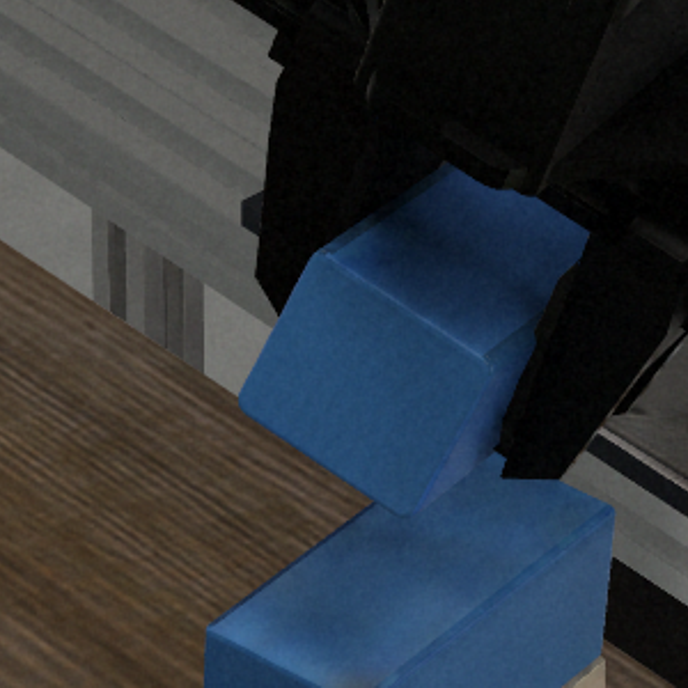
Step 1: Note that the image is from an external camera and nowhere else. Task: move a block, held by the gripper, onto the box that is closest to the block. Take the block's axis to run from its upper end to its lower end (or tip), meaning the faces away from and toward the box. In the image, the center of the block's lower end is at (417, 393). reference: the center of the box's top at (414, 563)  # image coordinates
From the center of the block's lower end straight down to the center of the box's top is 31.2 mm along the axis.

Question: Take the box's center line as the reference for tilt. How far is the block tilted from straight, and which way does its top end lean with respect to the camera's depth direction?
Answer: 4 degrees, top end away from the camera
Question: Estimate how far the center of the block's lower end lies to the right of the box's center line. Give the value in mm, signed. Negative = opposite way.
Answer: -0.3
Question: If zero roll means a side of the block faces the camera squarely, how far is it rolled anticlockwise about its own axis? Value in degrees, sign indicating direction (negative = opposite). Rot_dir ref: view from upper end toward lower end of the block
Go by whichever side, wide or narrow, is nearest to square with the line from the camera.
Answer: -15
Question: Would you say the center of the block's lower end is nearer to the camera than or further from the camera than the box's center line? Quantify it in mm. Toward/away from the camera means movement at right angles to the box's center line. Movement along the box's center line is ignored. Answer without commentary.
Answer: 0.2 mm nearer
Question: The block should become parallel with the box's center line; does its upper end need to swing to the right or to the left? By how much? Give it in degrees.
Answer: 21 degrees left
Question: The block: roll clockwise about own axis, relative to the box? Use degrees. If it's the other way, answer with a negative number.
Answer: -9
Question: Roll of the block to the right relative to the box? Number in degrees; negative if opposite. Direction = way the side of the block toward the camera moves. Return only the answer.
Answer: 9
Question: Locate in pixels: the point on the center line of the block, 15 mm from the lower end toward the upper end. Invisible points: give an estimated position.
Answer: (457, 311)
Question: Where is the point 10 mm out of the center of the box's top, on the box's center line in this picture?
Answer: (415, 509)
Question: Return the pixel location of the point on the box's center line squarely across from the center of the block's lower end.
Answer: (418, 392)
